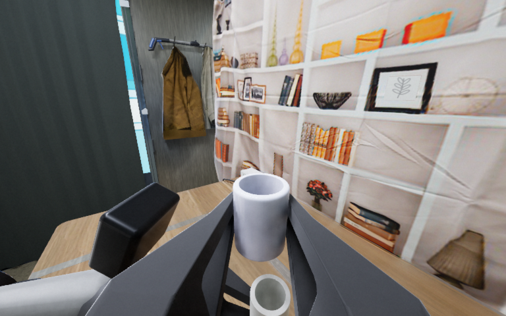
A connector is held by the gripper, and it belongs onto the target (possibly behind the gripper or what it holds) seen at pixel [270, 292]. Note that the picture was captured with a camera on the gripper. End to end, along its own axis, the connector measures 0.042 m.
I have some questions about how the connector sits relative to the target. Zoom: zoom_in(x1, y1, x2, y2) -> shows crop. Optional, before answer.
zoom_in(150, 136, 330, 316)
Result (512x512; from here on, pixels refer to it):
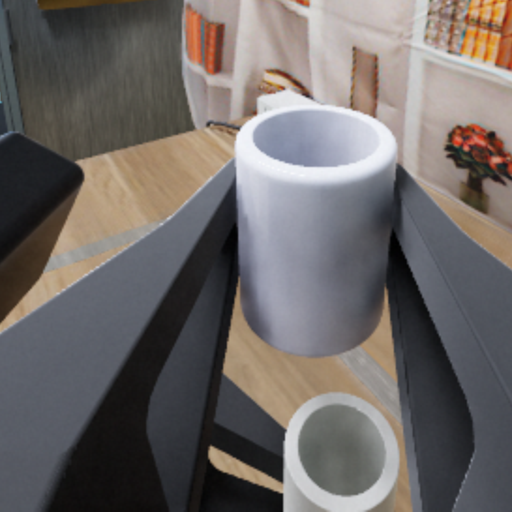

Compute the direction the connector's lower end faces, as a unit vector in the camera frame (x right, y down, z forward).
[-0.01, 0.95, 0.31]

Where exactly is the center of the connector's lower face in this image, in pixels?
[311, 297]

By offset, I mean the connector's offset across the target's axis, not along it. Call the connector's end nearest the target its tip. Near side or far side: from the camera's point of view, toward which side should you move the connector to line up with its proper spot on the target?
Near side

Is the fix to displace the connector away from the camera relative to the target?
No

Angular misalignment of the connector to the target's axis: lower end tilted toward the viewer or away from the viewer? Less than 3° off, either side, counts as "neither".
neither

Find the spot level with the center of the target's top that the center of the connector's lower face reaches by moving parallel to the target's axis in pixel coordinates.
[308, 391]

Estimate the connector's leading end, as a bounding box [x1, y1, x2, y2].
[240, 249, 383, 360]

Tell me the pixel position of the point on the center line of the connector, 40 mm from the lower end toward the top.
[315, 143]

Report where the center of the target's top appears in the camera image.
[341, 445]

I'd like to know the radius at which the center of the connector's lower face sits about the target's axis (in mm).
14.7 mm
